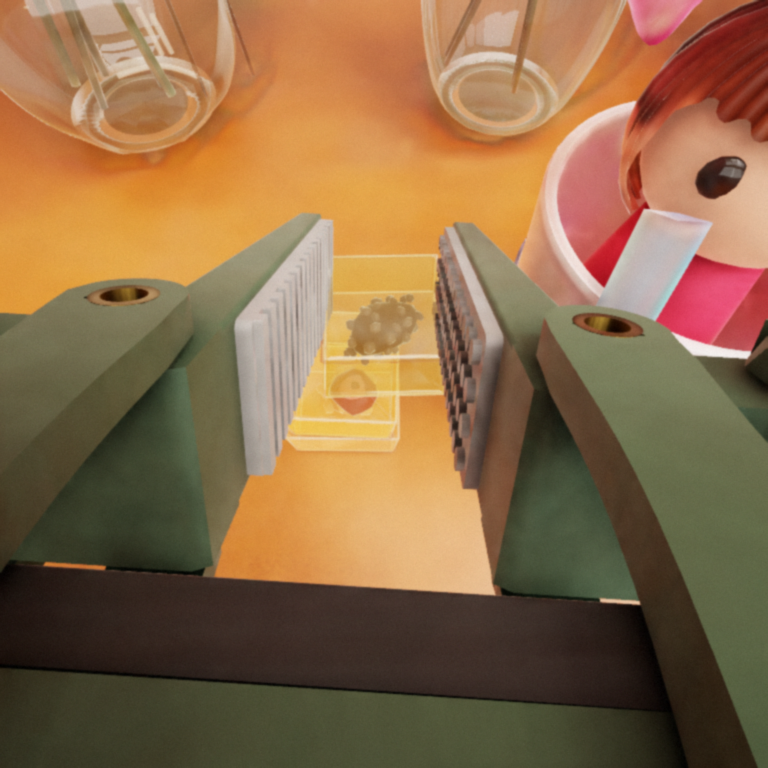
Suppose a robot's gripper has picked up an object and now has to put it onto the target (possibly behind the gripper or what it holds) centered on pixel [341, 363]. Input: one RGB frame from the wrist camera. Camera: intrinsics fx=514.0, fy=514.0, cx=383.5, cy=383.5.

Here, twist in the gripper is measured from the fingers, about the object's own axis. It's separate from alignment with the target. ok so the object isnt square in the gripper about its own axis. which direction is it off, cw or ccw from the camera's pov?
ccw
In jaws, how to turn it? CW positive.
+6°
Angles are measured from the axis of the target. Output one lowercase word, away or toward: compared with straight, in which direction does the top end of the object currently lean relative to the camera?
away
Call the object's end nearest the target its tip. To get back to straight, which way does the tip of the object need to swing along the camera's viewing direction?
Away from the camera
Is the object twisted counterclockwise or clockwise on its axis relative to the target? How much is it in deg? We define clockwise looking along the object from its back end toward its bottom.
Counterclockwise, 4°
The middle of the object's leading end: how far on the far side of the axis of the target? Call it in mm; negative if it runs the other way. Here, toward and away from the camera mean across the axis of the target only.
3
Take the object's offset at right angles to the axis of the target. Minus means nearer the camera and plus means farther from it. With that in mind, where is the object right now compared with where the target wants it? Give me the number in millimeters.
+3 mm
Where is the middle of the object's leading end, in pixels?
(382, 341)
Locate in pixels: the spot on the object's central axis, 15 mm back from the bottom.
(383, 304)
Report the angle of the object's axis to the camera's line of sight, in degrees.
33°
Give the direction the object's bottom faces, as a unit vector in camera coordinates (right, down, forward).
[-0.02, 0.48, 0.88]
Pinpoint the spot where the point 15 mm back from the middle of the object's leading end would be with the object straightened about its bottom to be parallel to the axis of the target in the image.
(383, 309)
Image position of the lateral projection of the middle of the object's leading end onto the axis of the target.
(340, 355)
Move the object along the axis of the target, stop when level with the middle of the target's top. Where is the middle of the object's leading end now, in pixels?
(382, 350)
